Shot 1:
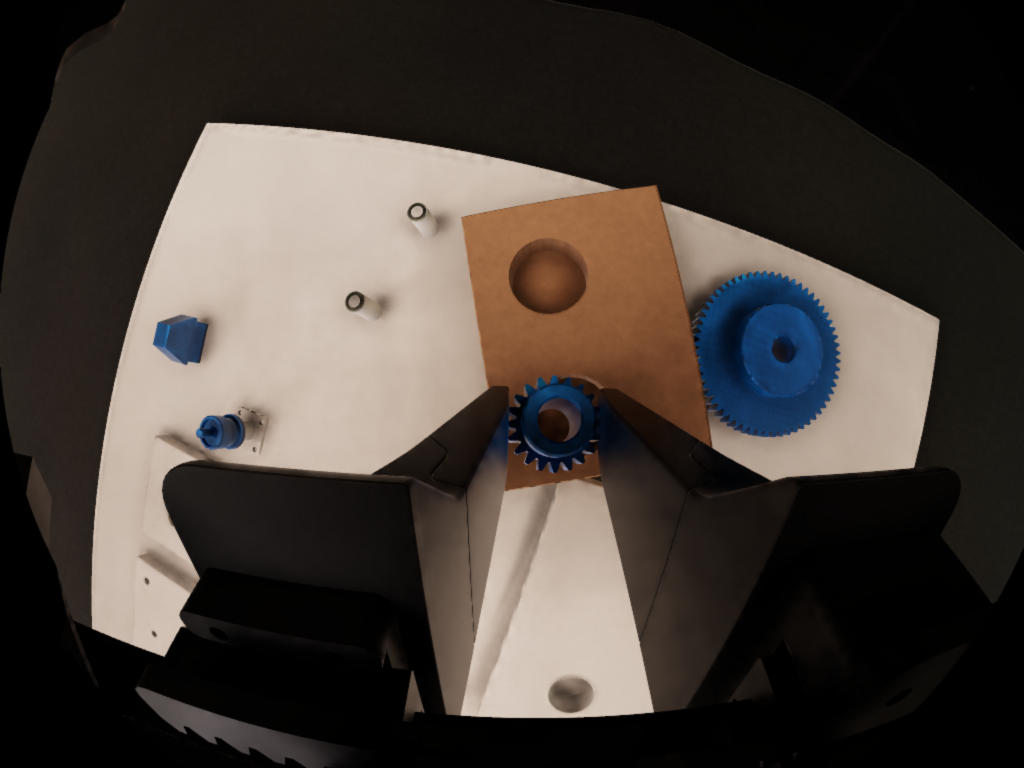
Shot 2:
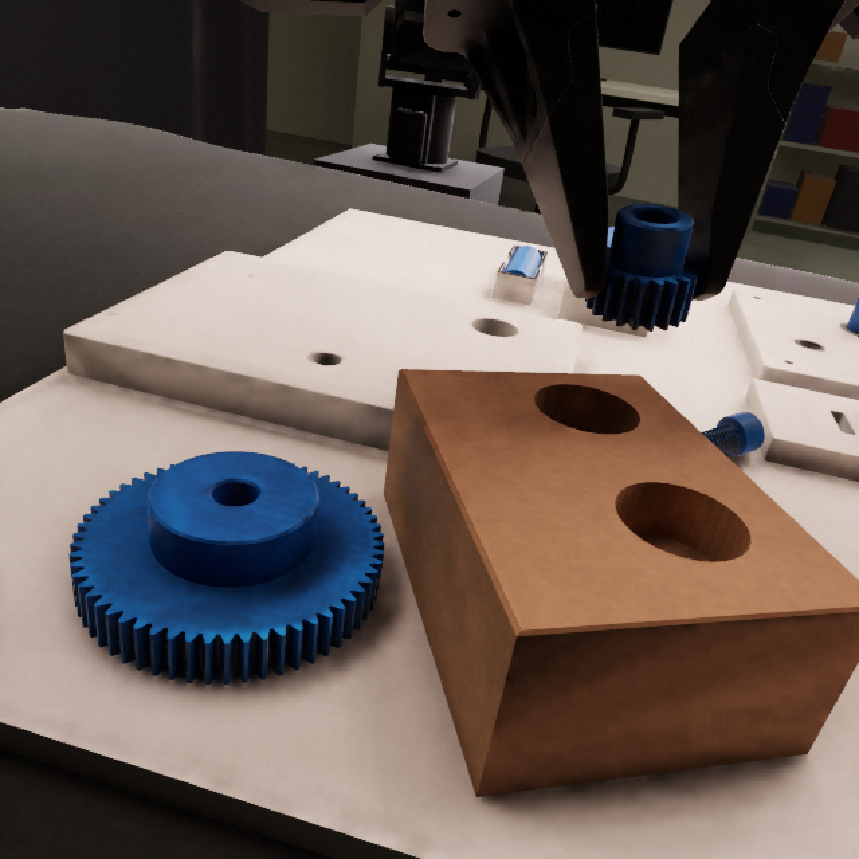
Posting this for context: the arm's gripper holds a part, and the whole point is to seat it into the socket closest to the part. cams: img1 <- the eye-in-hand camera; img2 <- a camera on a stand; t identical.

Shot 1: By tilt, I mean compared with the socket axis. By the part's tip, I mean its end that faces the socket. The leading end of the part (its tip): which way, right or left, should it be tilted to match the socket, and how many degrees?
Right, 5.5°

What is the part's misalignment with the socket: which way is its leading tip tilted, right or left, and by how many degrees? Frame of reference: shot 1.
Left, 5.5 degrees

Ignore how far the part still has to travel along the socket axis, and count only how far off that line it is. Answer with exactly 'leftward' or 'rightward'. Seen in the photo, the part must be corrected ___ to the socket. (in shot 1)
rightward

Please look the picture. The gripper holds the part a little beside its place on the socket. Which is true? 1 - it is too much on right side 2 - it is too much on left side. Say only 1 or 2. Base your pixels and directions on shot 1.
2

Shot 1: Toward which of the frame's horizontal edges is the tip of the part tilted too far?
Toward the bottom edge

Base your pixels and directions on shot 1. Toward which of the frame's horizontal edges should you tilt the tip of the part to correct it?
Toward the top edge

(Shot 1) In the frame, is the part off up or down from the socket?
down

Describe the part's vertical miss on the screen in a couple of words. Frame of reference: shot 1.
Too far down
